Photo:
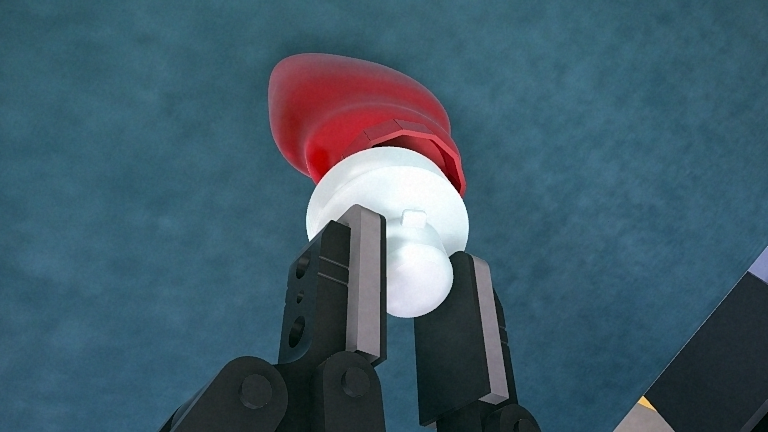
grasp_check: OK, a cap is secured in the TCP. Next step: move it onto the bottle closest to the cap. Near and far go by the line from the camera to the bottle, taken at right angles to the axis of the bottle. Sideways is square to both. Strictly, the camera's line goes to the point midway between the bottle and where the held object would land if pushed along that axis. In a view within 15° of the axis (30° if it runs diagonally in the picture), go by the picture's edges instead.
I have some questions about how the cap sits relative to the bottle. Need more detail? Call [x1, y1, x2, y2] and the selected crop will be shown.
[180, 30, 520, 370]
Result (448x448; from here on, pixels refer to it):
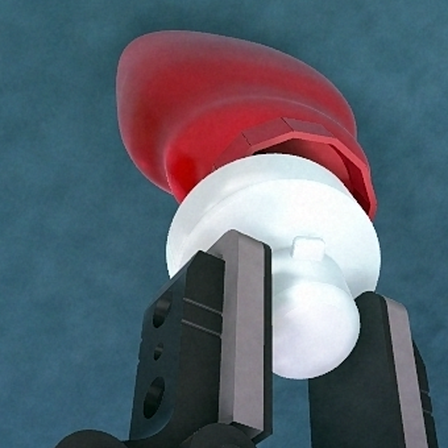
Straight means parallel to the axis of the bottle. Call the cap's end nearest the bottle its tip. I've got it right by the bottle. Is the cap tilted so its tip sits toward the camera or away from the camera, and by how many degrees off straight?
Tip toward the camera, 7°
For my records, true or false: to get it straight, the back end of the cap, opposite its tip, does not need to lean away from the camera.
True
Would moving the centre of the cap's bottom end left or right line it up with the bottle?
Right
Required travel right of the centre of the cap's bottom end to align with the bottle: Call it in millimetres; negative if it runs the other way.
9
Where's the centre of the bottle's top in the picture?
(296, 213)
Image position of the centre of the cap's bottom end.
(264, 244)
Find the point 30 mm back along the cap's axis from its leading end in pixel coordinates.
(302, 321)
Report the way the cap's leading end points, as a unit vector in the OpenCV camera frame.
[-0.23, -0.46, 0.86]
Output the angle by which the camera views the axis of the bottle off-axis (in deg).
24 deg
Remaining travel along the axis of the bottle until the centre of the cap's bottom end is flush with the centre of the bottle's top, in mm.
4 mm
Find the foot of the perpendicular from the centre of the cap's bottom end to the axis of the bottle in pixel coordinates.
(300, 220)
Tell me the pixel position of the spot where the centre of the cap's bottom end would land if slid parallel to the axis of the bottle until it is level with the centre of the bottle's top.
(261, 237)
